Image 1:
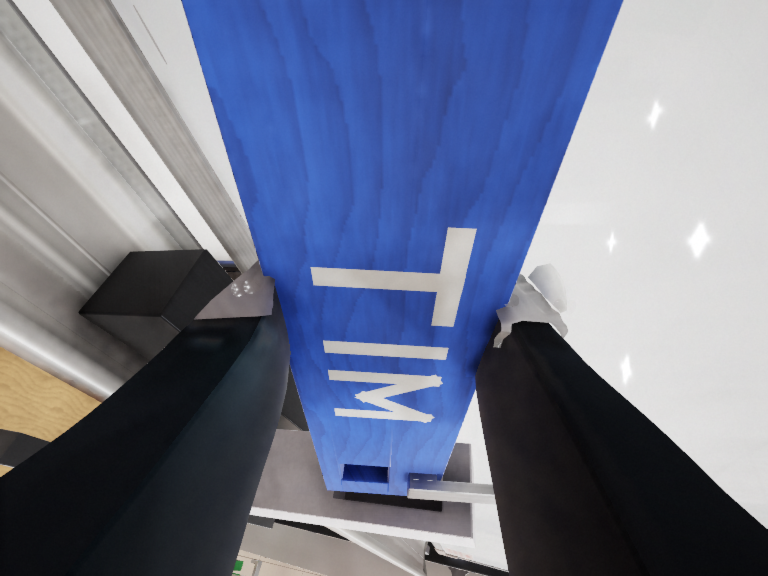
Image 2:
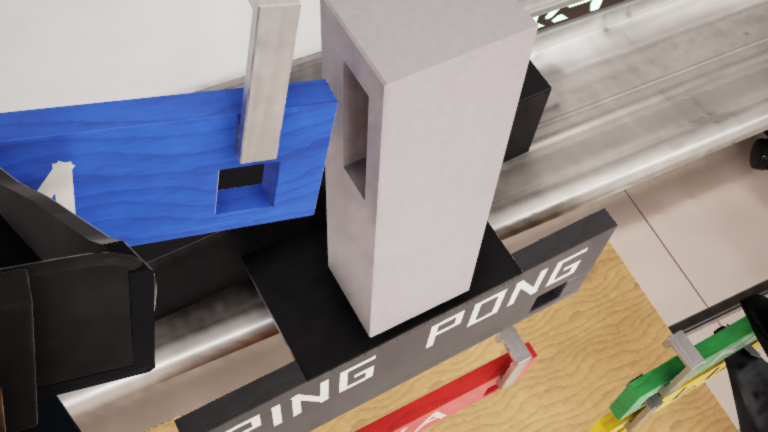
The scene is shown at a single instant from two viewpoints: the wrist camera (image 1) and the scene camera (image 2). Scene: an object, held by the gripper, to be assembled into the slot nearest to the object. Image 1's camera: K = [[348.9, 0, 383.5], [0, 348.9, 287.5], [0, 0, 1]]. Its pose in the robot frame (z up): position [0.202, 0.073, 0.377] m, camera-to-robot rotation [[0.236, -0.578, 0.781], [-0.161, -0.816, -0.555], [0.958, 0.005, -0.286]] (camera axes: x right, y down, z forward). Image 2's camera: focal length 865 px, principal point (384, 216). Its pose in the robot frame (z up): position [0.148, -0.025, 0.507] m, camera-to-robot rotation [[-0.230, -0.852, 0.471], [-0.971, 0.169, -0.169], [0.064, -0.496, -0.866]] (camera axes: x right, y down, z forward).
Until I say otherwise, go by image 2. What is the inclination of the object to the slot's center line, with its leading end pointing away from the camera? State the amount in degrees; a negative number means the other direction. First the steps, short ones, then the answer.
If it were straight, the object would be seen about 76° from end-on
It's seen about 70° from end-on
Its tail end leans 76 - 70 = 6° closer to the camera, so its leading end points farther from the camera
So: 6
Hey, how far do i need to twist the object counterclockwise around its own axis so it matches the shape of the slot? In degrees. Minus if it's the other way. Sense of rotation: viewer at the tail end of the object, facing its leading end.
-5
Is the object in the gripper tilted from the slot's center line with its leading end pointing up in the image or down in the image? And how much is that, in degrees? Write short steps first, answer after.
Leading end at (319, 150)
50 mm back along its center line: (92, 182)
If it were straight, that would be at (107, 236)
The difference has a component of 55.4 px up in the image
At about 4.84 px/mm, that's 55.4 / 4.84 = 11.4 mm
Its tail end leans asin(11.4 / 50) = 13° that way, so its leading end points down in the image
So: down, 13°
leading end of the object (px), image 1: (381, 481)
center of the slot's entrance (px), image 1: (387, 486)
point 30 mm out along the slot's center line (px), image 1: (365, 464)
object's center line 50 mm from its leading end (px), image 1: (383, 411)
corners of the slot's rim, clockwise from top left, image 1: (339, 463), (443, 473), (442, 512), (332, 498)
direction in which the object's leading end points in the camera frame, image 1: [-0.02, 0.72, 0.69]
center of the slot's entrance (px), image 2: (354, 135)
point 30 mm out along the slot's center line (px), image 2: (234, 183)
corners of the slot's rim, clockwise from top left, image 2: (343, 59), (368, 96), (364, 200), (343, 167)
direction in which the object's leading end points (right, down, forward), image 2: [0.90, -0.16, 0.40]
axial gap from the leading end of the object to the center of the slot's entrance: 9.2 mm
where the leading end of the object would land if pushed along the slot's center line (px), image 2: (355, 136)
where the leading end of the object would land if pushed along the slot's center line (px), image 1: (386, 486)
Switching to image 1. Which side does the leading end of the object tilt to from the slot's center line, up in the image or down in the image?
down
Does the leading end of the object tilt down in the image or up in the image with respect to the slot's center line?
down
